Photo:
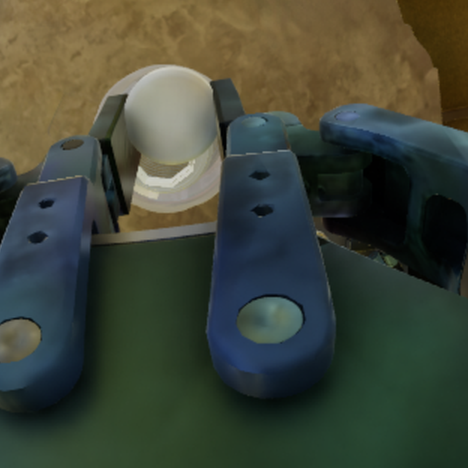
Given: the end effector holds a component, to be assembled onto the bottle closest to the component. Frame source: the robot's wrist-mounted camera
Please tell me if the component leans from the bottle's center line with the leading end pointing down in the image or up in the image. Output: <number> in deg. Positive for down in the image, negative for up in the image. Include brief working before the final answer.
Leading end at (172, 112)
10 mm back along its center line: (171, 118)
If it were straight, that would be at (172, 114)
The difference has a component of 4.0 px down in the image
At about 3.55 px/mm, that's 4.0 / 3.55 = 1.1 mm
Its tail end leans asin(1.1 / 10) = 6° that way, so its leading end points up in the image
Final answer: -6
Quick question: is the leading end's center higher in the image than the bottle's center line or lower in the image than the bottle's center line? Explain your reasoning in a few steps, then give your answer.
Leading end at (172, 112), bottle at (161, 154)
Gap along the axis ≈ 6.1 mm
Pushed straight on, it lands at (173, 111)
Its miss has a component of 42.6 px up in the image
Scale that way ≈ 3.12 px/mm
Offset = 42.6 / 3.12 = 13.7 mm
Final answer: higher
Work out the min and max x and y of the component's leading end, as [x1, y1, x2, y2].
[127, 66, 219, 157]
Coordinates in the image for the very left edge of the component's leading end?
(126, 112)
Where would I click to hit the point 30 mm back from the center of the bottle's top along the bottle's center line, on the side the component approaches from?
(157, 171)
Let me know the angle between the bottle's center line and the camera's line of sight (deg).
9
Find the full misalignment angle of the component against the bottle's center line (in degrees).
7
